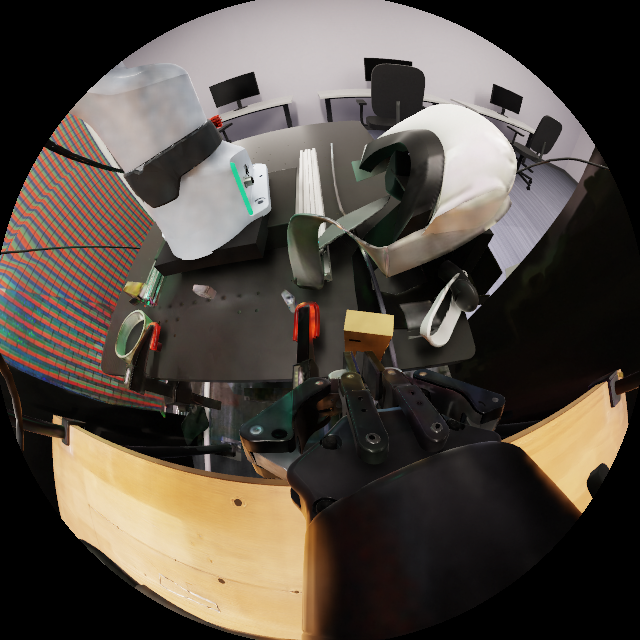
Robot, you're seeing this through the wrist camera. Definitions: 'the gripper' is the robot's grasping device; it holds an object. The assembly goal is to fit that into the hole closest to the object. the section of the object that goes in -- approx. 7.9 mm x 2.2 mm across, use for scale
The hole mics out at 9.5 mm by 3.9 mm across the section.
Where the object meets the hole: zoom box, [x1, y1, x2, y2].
[310, 300, 410, 400]
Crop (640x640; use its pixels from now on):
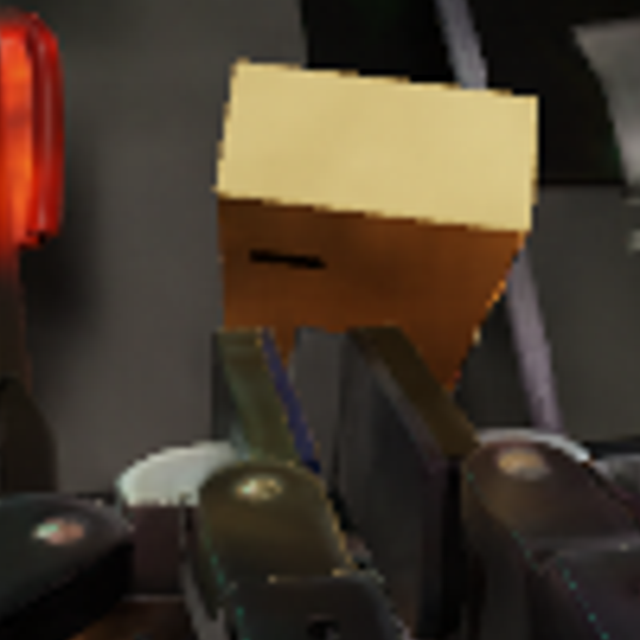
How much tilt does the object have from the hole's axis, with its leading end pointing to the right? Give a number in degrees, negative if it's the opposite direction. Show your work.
Leading end at (327, 330)
10 mm back along its center line: (313, 409)
If it were straight, that would be at (317, 407)
The difference has a component of 3.3 px to the left
At about 8.09 px/mm, that's 3.3 / 8.09 = 0.4 mm
Its tail end leans asin(0.4 / 10) = 2° that way, so its leading end points to the right
=> 2
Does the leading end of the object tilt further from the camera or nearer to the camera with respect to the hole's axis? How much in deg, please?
13 degrees nearer
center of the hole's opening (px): (287, 259)
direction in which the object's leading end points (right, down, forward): [0.20, -0.96, 0.18]
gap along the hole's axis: 7.2 mm
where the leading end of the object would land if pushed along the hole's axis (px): (334, 276)
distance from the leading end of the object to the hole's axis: 7.2 mm
